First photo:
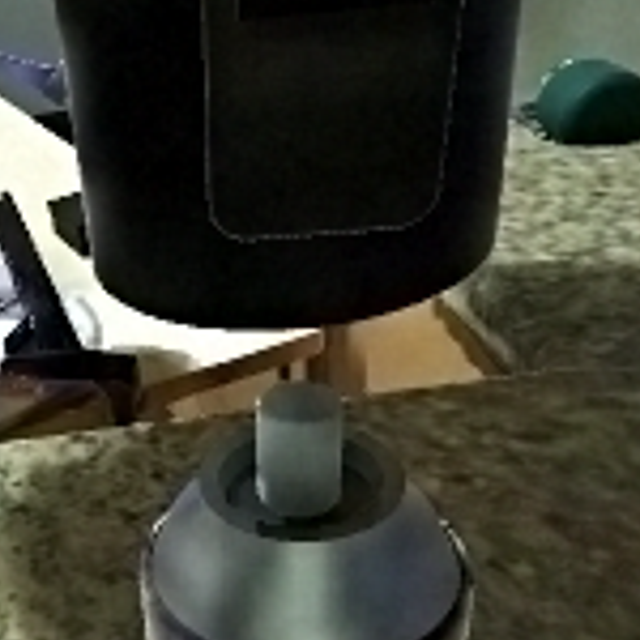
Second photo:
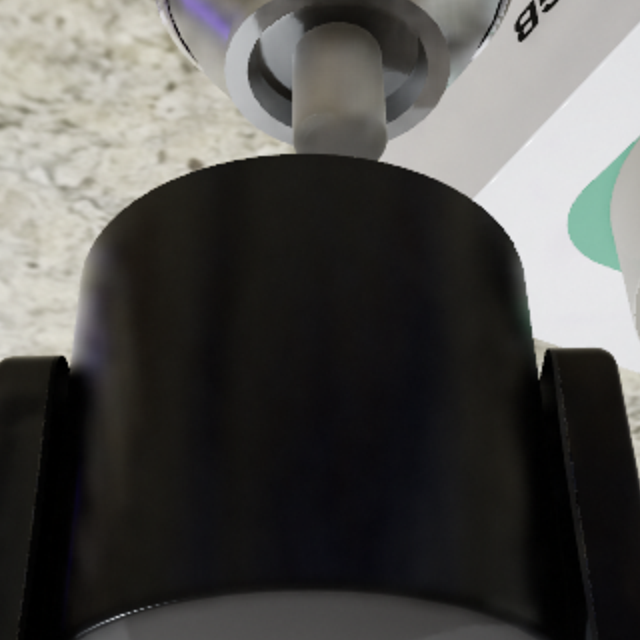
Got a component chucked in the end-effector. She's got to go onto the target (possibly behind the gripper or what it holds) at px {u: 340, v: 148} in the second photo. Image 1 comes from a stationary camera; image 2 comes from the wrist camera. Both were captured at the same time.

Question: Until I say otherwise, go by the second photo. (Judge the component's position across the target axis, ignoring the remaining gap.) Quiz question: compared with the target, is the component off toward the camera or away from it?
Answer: Away from it
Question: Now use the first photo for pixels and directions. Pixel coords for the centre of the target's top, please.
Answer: (299, 399)
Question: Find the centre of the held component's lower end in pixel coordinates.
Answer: (282, 237)
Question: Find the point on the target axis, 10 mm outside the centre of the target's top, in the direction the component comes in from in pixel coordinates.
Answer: (299, 339)
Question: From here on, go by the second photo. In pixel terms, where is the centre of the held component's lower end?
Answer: (302, 302)
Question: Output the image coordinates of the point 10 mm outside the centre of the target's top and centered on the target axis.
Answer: (342, 207)
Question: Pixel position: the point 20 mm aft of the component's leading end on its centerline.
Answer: (303, 452)
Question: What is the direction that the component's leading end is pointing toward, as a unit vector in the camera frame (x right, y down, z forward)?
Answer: [0.00, -0.79, 0.61]
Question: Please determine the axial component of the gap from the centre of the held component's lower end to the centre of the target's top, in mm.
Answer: 23.0 mm
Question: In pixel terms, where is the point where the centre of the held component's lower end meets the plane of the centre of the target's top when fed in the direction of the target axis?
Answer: (300, 159)
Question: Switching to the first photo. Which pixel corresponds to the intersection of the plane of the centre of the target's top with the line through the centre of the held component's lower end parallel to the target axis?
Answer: (283, 381)
